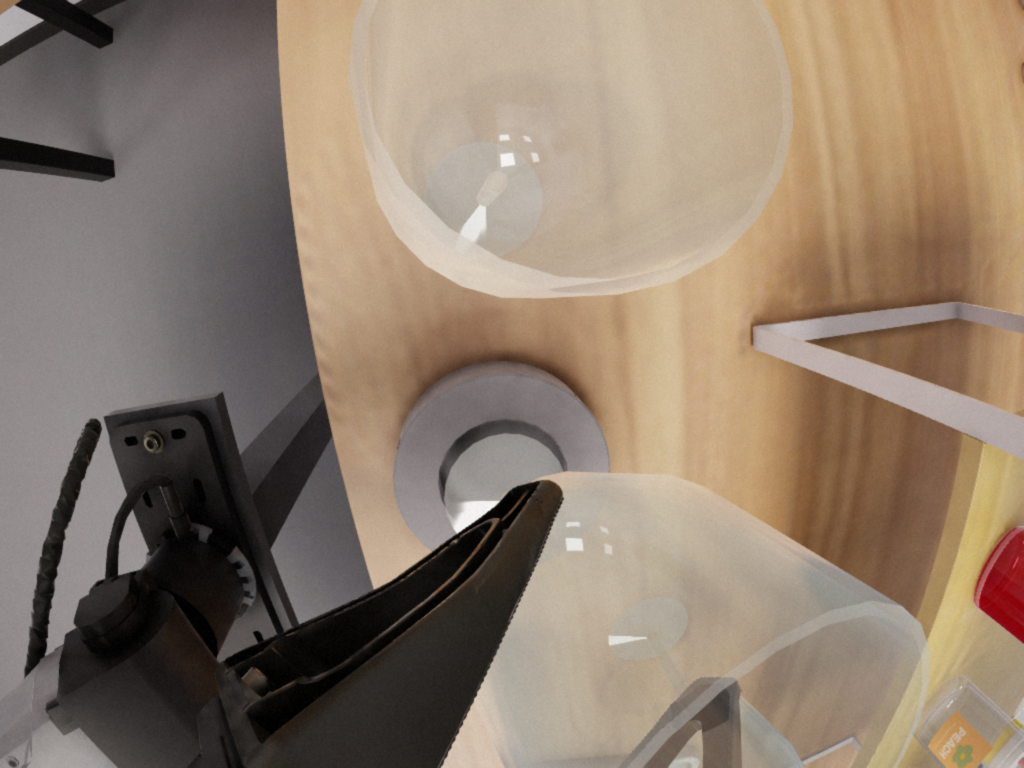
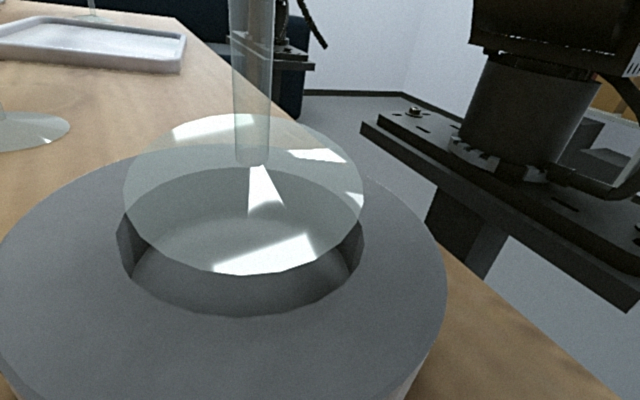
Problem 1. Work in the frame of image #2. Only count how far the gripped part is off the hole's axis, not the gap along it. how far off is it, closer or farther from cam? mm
farther, 0.9 mm
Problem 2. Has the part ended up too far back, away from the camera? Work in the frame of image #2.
Yes
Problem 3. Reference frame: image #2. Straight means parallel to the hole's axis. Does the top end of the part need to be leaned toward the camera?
No
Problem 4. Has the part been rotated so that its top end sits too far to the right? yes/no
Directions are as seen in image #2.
no
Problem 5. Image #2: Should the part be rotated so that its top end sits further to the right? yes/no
yes
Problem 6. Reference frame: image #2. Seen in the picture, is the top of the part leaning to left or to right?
left
